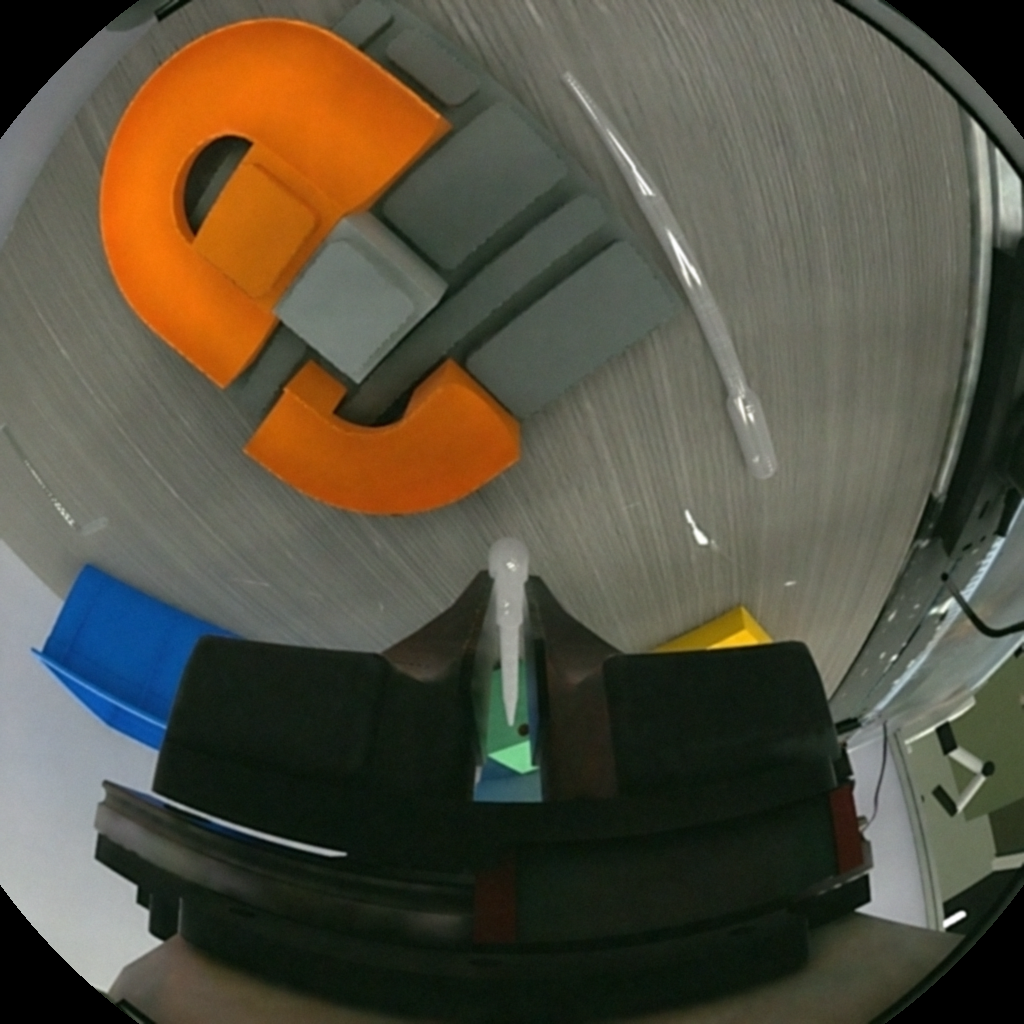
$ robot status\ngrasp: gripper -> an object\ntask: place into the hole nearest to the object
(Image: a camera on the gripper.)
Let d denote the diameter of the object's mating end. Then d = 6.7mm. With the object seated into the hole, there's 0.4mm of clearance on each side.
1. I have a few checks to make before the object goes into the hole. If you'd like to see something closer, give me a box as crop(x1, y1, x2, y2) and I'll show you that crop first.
crop(450, 670, 550, 770)
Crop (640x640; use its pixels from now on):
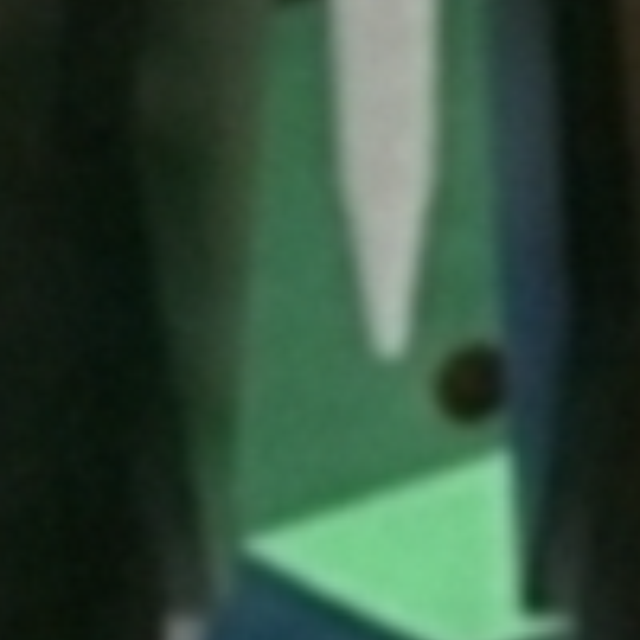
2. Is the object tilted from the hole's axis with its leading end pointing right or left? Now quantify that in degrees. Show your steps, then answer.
Leading end at [388, 343]
50 mm back along its center line: [386, 130]
If it were straight, that would be at [121, 144]
The difference has a component of 242.8 px right
At about 11.88 px/mm, that's 242.8 / 11.88 = 20.4 mm
Its back end leans asin(20.4 / 50) = 24° that way, so its leading end points left
Final answer: 24 deg left
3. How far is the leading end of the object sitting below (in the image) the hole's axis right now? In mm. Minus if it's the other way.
-4.3
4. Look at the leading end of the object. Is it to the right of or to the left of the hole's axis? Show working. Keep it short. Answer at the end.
Leading end at [388, 343], hole at [474, 383]
Gap along the axis ≈ 2.4 mm
Pushed straight in, it lands at [399, 351]
Its miss has a component of 75.7 px left
Scale that way ≈ 10.25 px/mm
Offset = 75.7 / 10.25 = 7.4 mm
Final answer: left
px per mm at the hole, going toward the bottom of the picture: 10.1
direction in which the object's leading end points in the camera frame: [0.00, 0.73, 0.68]
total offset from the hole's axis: 8.6 mm
